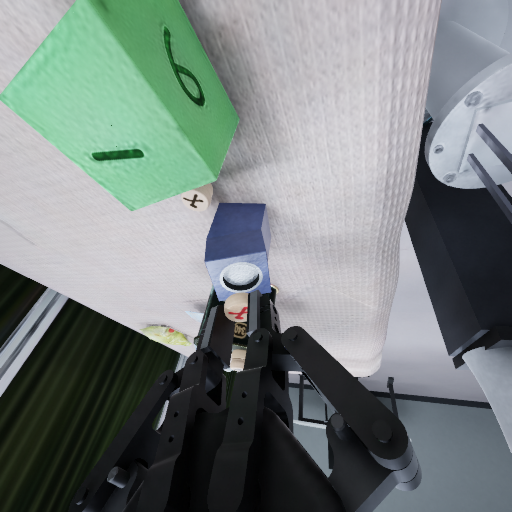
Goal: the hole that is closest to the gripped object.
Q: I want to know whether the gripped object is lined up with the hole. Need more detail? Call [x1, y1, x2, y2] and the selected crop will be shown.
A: [200, 240, 300, 340]
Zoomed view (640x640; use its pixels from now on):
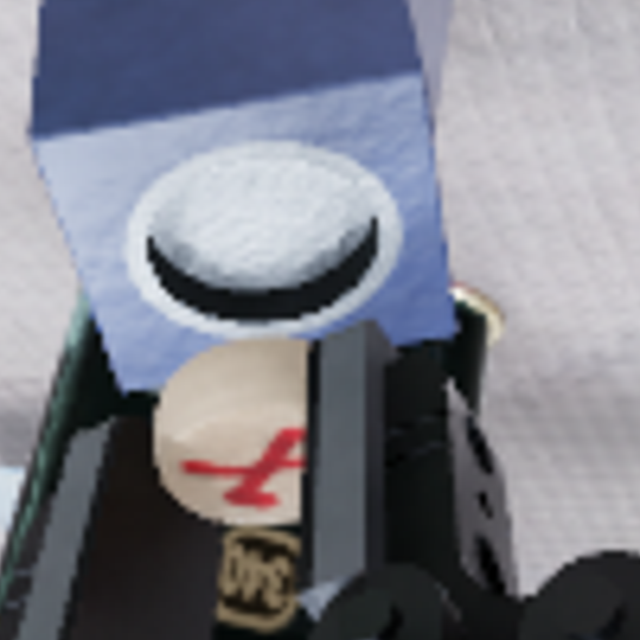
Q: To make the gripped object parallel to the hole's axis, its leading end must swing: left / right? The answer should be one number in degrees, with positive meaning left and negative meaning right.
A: 0.2
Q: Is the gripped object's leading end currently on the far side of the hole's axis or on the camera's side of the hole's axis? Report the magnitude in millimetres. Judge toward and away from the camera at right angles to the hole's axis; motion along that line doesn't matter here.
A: 3.4 mm to the far side
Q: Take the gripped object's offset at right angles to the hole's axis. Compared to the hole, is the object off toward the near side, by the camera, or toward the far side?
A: Toward the far side, 3.4 mm.
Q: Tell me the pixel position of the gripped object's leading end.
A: (263, 395)
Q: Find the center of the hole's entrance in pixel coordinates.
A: (264, 245)
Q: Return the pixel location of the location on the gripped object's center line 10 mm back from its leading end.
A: (268, 470)
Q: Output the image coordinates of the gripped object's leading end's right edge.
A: (366, 385)
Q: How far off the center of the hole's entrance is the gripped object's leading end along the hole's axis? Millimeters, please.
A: 20.3 mm
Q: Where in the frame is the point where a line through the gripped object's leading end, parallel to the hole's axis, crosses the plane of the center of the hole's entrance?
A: (253, 266)
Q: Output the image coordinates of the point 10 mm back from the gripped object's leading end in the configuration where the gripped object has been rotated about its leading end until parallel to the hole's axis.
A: (269, 467)
